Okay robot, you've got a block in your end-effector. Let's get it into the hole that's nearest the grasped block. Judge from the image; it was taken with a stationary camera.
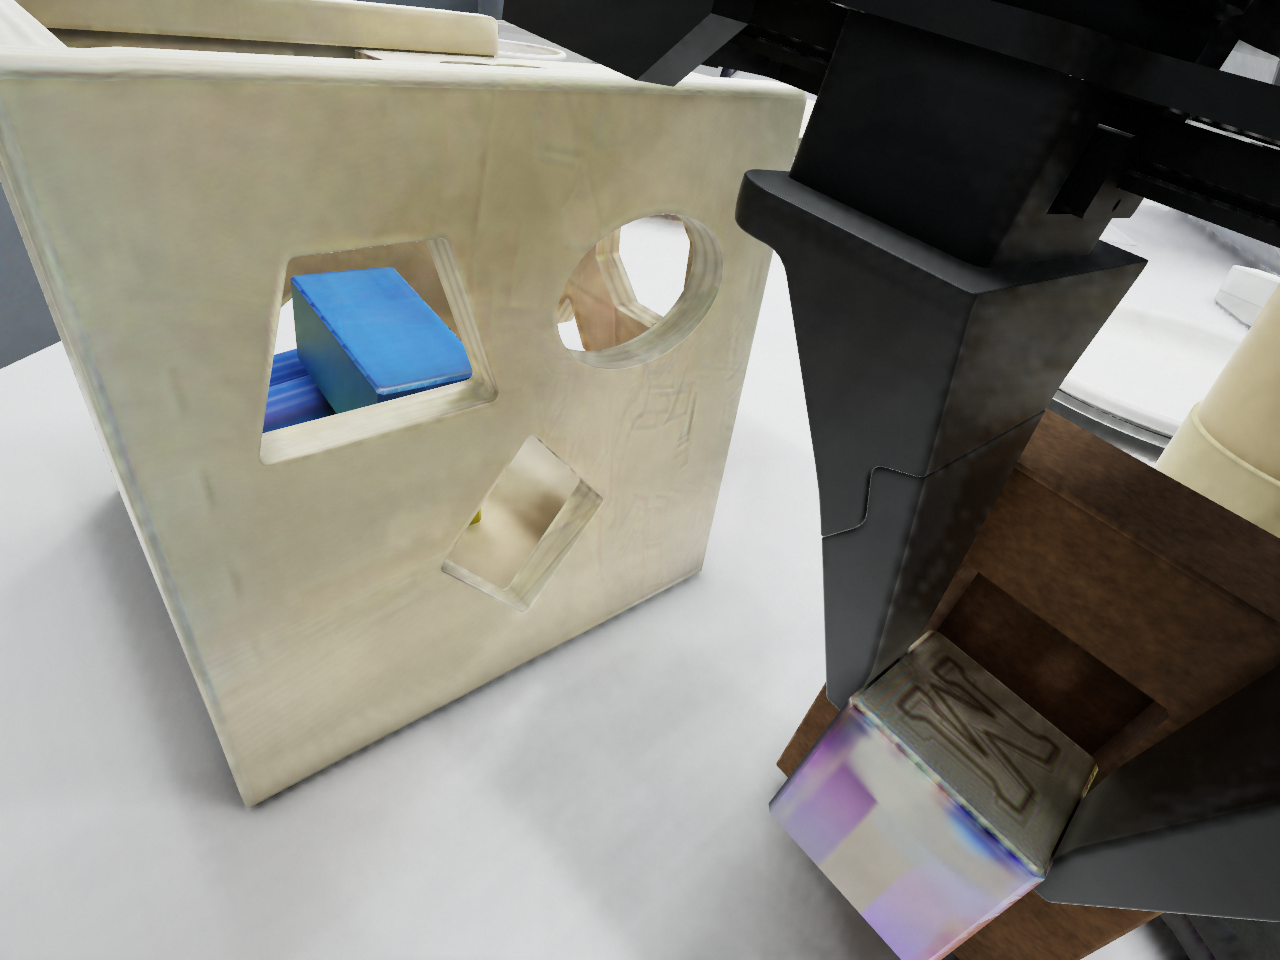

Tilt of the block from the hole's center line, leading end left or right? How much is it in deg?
left, 1°
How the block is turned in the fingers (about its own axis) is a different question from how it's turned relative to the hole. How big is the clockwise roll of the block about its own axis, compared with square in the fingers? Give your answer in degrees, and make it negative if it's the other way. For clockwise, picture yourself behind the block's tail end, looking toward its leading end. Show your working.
Across its leading end, its midline runs from [890, 679] to [1042, 814]
Square in the fingers, that would run from [889, 680] to [1043, 814]
So it's rolled about 1° clockwise
Answer: 1
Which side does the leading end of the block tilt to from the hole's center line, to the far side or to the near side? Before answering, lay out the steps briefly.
If it were straight, the block would be seen about 45° from end-on
It's seen about 36° from end-on
Its tail end leans 45 - 36 = 9° to the near side, so its leading end points to the far side
Answer: far side
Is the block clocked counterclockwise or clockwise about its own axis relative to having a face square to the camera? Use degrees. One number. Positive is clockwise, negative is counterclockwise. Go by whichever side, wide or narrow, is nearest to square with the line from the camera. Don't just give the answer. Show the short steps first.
Across its leading end, its midline runs from [890, 679] to [1042, 814]
Square to the camera, that would run from [888, 682] to [1045, 812]
So it's rolled about 3° clockwise
Answer: 3
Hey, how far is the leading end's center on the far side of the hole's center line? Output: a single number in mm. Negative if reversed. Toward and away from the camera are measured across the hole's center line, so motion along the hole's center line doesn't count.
10.2
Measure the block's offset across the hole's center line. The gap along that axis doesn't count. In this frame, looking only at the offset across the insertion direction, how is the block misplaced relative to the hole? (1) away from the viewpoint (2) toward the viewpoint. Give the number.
1
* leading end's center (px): [961, 743]
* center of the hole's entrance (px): [1006, 693]
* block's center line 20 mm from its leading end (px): [912, 802]
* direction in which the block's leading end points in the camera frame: [0.69, -0.18, 0.70]
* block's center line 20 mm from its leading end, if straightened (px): [899, 812]
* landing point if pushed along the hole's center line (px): [976, 726]
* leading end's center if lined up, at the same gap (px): [991, 709]
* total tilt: 10°
